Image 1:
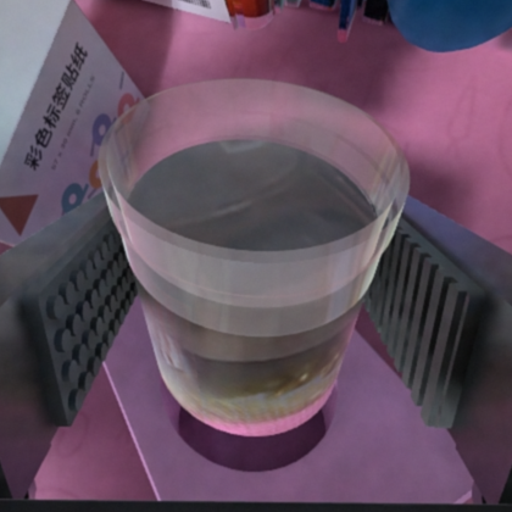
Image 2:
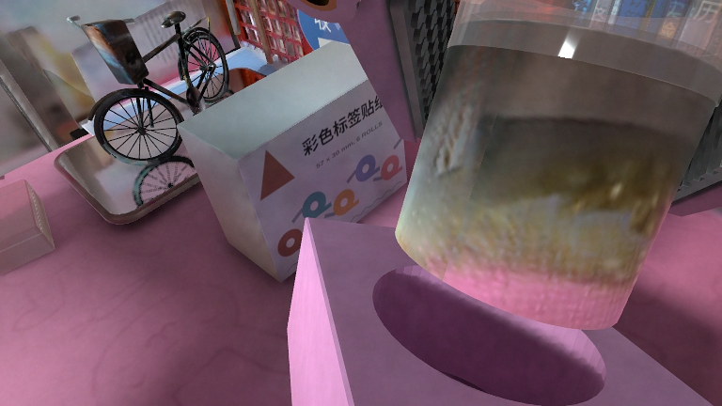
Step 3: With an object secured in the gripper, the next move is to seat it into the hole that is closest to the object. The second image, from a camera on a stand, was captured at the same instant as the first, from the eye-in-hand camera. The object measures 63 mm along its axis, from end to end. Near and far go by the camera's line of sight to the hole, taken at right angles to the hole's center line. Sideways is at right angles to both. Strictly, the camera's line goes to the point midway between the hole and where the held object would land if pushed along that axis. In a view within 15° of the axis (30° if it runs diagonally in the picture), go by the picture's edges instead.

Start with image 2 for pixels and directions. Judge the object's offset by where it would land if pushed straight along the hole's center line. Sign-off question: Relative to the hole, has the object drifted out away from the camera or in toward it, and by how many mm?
Out away from the camera, 2.7 mm
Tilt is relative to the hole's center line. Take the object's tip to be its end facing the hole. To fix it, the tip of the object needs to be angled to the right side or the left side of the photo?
It needs to be angled to the right side.
